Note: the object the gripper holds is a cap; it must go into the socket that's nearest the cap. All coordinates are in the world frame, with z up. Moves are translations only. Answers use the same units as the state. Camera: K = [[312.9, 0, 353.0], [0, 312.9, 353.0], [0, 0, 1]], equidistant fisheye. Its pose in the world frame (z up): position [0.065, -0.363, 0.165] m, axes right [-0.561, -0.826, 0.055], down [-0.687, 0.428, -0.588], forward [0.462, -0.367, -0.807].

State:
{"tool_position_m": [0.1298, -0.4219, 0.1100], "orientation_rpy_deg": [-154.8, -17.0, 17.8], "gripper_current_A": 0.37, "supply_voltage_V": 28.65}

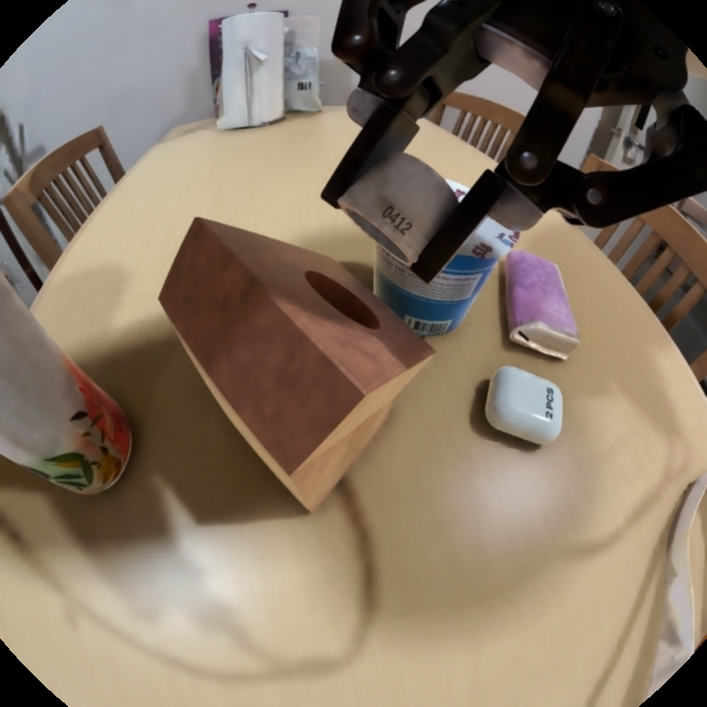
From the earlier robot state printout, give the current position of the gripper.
[0.1298, -0.4219, 0.1100]
